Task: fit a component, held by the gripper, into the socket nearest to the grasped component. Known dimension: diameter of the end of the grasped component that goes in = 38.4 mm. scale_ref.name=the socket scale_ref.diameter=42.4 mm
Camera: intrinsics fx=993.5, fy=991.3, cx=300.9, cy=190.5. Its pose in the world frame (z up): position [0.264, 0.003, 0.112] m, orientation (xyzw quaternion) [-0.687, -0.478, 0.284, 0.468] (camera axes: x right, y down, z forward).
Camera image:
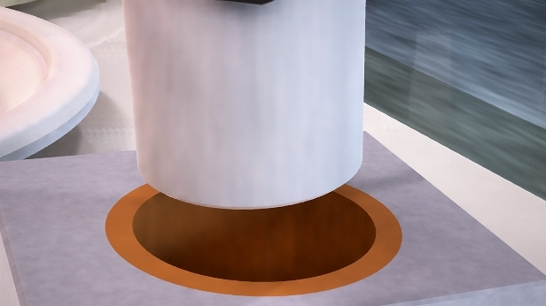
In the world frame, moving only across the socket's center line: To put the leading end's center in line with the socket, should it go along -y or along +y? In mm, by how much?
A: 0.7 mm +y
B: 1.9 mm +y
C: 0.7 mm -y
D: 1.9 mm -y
A

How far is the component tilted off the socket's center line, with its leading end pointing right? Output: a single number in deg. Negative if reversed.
4

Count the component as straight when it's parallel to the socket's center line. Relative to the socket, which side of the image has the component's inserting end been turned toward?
Right

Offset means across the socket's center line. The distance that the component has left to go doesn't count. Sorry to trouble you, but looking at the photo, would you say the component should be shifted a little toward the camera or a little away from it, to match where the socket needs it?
toward

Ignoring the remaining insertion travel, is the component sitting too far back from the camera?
Yes.

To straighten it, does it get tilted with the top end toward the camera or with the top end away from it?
Top away

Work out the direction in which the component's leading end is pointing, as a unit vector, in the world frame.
[-0.01, 0.08, -1.00]

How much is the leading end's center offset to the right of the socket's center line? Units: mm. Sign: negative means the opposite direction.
-1.2

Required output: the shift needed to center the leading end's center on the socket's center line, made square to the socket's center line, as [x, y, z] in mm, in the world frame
[1.6, 0.7, 0.0]

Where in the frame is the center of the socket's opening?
(255,223)

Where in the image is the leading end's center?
(250,162)

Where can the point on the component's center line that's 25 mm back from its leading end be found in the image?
(245,20)

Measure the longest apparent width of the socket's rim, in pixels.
243 px

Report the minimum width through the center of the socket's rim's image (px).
105 px

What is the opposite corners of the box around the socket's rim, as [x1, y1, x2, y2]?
[132, 176, 375, 281]

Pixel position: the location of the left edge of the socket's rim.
(133,218)

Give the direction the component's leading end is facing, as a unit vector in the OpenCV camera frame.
[0.01, 0.90, 0.44]

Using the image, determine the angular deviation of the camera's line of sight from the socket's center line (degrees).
64°

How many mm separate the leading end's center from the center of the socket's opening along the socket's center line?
10.9 mm

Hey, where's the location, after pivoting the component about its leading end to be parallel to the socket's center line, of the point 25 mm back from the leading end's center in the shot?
(256,19)

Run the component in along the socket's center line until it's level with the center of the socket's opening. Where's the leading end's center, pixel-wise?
(248,219)

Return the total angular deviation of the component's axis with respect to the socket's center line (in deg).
4°
